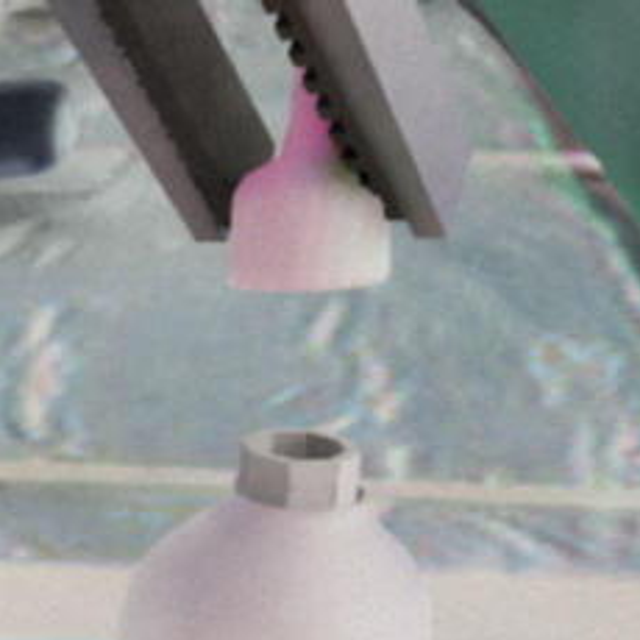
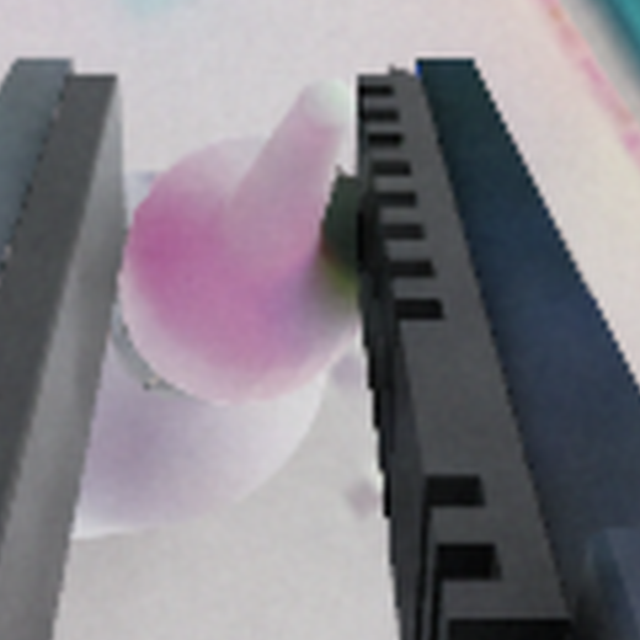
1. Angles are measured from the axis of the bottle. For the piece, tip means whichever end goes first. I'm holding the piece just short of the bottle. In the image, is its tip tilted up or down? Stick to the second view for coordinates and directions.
Down
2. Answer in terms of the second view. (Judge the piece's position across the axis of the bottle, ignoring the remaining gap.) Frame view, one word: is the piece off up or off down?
down
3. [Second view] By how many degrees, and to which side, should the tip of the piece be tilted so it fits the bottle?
4° to the left
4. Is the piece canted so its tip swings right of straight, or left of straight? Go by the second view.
Right
